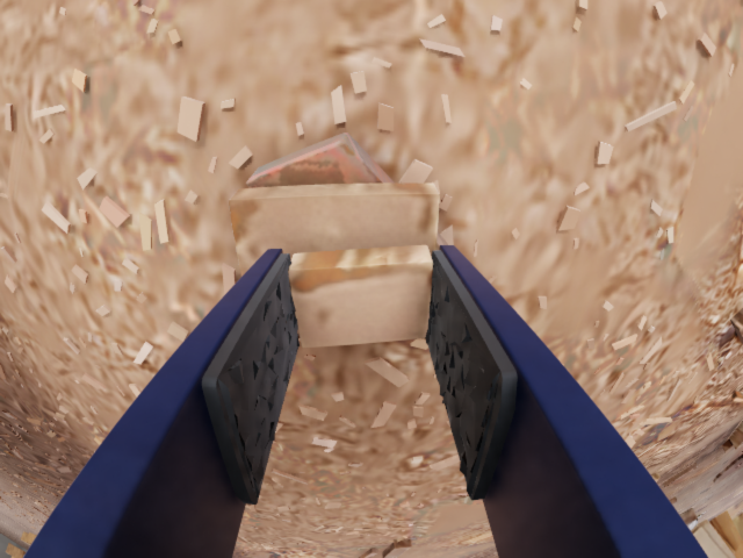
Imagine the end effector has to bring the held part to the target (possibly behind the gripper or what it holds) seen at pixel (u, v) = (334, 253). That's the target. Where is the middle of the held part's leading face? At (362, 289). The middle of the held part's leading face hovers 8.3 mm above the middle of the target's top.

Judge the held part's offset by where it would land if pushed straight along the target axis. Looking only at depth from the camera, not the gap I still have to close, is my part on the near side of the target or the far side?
It's on the far side.
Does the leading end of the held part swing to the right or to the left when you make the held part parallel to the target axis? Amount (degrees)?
0 degrees
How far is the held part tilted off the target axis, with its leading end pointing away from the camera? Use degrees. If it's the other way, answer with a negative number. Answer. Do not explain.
2
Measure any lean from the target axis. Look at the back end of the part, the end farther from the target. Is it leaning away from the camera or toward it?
Toward it
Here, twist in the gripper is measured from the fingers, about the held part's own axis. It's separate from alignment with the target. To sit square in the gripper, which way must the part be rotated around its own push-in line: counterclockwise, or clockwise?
It must be rotated clockwise, by 3 degrees.
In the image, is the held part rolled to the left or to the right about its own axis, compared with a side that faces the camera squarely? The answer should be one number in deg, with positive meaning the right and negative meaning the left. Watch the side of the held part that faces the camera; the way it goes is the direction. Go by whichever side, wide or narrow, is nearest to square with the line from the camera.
-4
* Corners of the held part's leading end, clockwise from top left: (290, 253), (427, 244), (425, 321), (305, 329)
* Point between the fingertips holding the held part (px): (361, 299)
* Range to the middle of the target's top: 10.0 cm
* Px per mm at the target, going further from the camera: 3.3
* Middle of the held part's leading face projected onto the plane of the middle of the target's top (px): (362, 272)
